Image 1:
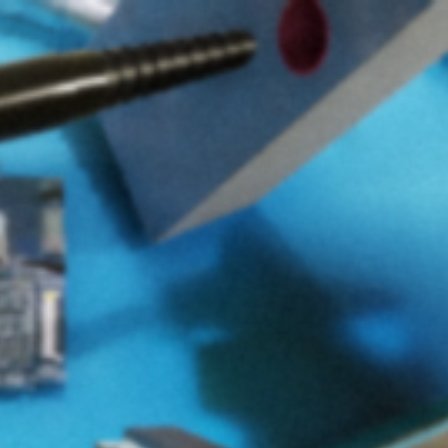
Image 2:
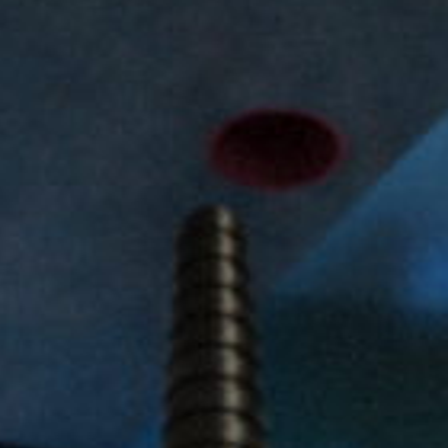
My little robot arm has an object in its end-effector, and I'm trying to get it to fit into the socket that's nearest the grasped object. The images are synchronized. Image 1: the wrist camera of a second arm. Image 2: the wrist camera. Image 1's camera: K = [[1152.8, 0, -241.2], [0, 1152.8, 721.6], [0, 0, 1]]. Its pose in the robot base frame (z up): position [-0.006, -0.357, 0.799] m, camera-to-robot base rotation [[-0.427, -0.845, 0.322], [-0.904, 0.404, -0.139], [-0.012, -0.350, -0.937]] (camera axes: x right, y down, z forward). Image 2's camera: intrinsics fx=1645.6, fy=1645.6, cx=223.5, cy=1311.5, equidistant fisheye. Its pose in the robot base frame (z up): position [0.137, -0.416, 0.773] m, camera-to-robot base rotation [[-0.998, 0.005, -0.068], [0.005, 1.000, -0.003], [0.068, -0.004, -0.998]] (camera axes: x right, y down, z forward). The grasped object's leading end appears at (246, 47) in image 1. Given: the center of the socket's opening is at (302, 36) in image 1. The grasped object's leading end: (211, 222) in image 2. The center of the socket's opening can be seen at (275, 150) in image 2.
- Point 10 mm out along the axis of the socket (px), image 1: (255, 53)
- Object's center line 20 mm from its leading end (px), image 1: (159, 67)
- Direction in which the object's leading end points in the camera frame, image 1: [0.90, -0.34, 0.28]
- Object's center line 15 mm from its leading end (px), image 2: (212, 331)
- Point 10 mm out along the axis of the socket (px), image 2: (277, 228)
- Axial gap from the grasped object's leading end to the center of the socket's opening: 6.4 mm
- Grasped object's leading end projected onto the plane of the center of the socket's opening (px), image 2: (211, 174)
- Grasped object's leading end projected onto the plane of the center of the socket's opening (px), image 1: (275, 36)
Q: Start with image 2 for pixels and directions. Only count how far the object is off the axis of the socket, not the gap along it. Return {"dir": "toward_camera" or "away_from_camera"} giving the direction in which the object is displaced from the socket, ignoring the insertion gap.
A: {"dir": "away_from_camera"}
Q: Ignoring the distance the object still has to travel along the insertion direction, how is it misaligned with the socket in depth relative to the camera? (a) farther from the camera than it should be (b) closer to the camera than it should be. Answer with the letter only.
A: a
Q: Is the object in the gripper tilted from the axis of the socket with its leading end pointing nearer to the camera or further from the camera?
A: Further
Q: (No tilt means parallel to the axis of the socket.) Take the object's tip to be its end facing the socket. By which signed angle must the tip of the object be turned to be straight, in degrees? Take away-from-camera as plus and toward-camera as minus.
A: -8.7°
